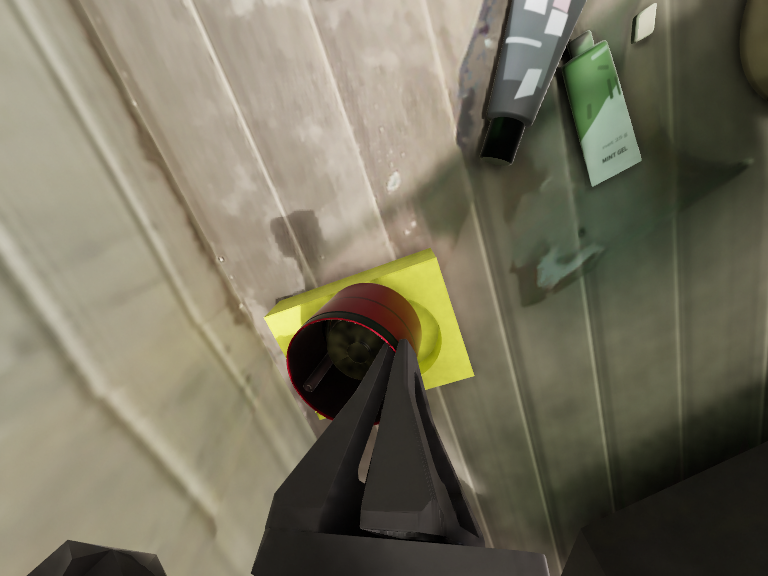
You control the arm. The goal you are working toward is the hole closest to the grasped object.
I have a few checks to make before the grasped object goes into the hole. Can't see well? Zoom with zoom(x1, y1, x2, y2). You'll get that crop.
zoom(240, 170, 500, 430)
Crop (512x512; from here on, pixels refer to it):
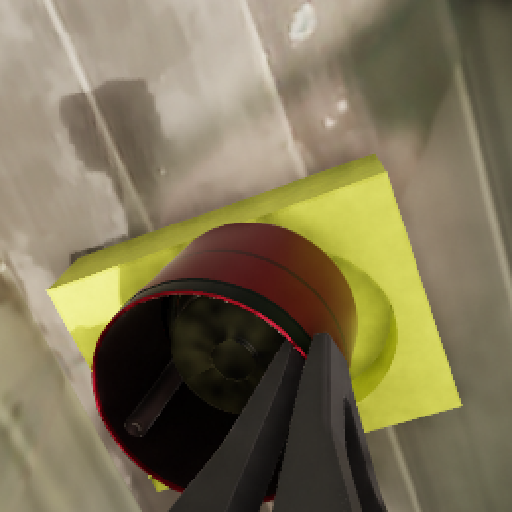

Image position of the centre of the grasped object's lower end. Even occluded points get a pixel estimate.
[260, 313]

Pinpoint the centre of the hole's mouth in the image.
[301, 339]

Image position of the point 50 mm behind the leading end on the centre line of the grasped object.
[205, 404]

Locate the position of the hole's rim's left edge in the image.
[206, 332]

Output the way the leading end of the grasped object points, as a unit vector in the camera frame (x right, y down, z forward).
[0.25, -0.34, 0.91]

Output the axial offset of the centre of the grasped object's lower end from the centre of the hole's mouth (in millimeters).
9.4 mm

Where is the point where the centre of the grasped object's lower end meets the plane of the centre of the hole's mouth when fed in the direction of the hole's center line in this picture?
[262, 300]

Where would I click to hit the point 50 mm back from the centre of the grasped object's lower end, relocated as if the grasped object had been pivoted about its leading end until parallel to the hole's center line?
[247, 403]

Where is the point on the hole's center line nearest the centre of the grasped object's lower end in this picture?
[301, 352]

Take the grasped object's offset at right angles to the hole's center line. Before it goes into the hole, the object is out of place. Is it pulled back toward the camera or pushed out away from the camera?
Pulled back

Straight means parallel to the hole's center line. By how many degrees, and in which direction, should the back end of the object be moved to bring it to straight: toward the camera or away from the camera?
2°, toward the camera

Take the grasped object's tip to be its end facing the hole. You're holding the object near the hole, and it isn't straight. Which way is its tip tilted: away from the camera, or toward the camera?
toward

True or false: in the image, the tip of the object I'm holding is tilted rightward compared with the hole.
True

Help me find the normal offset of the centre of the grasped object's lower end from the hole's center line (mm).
20.3 mm
